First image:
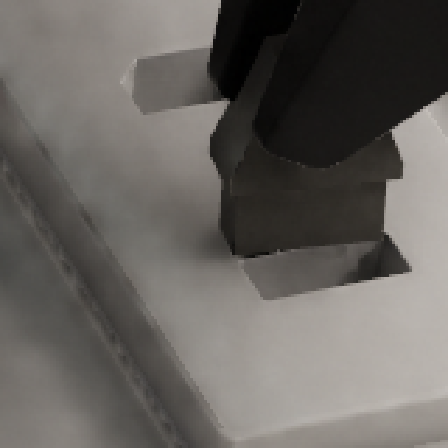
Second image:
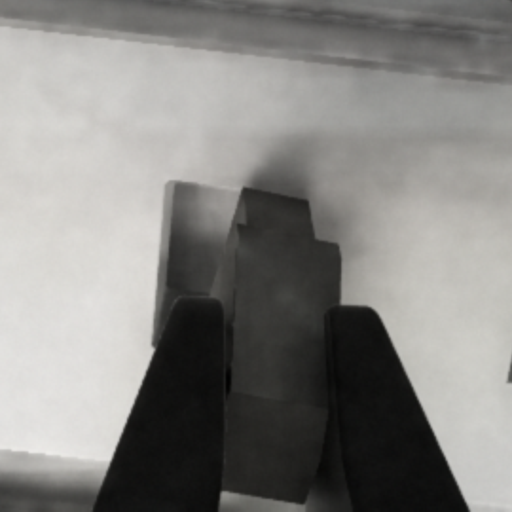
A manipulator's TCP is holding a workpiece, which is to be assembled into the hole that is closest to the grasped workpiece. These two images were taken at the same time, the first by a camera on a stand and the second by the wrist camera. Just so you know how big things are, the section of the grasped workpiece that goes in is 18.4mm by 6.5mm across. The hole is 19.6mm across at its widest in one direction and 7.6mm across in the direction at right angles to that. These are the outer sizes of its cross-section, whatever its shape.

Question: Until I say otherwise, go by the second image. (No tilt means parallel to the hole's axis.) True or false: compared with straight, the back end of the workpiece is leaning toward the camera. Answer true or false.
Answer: true
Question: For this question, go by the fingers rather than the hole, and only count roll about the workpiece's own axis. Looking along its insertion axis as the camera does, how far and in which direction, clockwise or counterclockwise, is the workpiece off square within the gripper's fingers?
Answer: It's 8.9° clockwise off square in the fingers.
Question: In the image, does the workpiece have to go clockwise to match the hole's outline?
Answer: No.
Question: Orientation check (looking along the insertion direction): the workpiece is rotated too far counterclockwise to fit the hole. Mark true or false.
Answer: False
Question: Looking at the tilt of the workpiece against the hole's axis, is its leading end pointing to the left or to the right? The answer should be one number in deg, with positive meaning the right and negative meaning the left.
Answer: -6.8
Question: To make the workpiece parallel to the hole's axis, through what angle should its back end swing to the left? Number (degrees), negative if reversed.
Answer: 6.8
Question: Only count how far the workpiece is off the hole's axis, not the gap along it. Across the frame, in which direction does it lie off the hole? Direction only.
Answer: right
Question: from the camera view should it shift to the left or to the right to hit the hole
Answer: to the left
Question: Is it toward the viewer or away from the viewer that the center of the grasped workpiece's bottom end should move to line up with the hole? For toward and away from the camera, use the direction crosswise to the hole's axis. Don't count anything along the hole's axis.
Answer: away
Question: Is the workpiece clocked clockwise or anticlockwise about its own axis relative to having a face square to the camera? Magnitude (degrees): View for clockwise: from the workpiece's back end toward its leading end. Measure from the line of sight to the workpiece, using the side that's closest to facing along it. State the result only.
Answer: clockwise, 20.1 degrees
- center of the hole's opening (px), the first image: (325, 265)
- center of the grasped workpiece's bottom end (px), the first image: (300, 232)
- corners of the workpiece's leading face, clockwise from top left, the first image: (219, 225), (367, 209), (382, 239), (233, 255)
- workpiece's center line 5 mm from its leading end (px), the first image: (303, 197)
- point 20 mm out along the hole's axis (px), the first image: (348, 135)
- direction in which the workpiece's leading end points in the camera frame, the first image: [-0.09, 0.82, 0.57]
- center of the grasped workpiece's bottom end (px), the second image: (250, 274)
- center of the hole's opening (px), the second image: (197, 271)
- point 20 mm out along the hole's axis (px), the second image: (173, 400)
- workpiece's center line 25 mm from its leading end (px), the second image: (267, 442)
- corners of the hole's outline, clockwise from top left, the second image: (165, 180), (245, 189), (226, 357), (151, 348)
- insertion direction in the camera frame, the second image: [0.05, -0.42, 0.91]
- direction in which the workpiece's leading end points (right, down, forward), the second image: [-0.08, -0.41, 0.91]
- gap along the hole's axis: 1.1 mm
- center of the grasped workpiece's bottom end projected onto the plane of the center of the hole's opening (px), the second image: (251, 268)
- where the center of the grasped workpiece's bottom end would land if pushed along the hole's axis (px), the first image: (299, 239)
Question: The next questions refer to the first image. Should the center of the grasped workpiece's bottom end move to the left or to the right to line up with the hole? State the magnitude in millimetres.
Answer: right, 3.6 mm
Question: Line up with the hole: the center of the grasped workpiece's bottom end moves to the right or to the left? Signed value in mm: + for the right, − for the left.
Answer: 3.6
